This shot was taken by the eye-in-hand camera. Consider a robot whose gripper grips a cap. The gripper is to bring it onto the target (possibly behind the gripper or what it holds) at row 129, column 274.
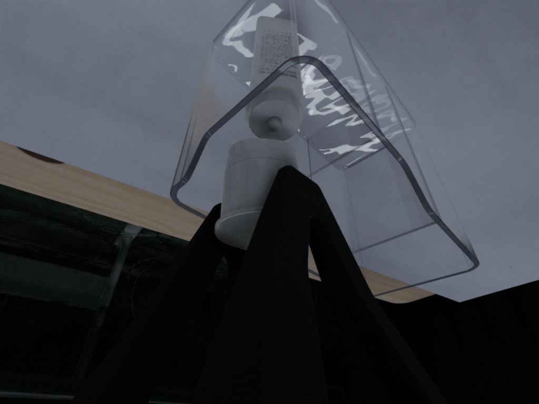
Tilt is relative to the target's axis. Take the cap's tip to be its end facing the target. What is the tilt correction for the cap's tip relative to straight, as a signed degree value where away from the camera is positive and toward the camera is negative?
+7°

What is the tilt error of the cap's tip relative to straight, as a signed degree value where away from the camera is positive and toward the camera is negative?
-7°

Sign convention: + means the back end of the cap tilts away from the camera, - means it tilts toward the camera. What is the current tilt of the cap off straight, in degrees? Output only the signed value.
+7

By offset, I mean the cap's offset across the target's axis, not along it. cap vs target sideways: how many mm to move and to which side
4.1 mm, right
